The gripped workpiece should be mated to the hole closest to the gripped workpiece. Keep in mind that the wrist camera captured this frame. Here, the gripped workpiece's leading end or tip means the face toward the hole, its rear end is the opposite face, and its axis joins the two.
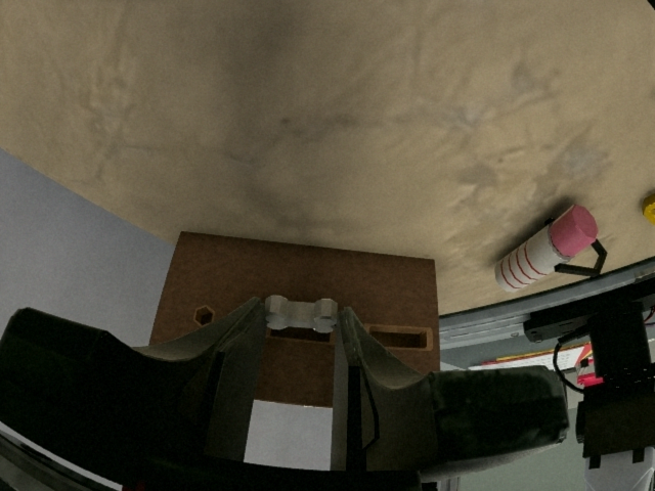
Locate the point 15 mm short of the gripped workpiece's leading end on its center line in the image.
[300, 308]

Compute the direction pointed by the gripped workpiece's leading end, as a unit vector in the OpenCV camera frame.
[-0.08, 0.62, 0.78]

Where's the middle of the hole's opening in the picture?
[300, 329]

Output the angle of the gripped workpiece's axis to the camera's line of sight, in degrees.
24°

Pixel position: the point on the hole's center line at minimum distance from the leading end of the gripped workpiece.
[301, 321]

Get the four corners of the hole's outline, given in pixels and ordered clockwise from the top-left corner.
[270, 315], [332, 322], [331, 342], [268, 335]

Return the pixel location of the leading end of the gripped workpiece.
[300, 322]

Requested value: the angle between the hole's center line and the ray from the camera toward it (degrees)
14°

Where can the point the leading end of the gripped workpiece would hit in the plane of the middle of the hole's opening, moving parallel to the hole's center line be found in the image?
[300, 330]

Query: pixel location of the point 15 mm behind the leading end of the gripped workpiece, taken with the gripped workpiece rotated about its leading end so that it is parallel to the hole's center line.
[301, 313]

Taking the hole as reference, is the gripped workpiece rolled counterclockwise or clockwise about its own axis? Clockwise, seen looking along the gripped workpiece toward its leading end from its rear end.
counterclockwise

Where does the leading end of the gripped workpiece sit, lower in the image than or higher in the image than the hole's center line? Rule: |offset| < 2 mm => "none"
none

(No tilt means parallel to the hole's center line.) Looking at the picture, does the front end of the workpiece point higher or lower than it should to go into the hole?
lower
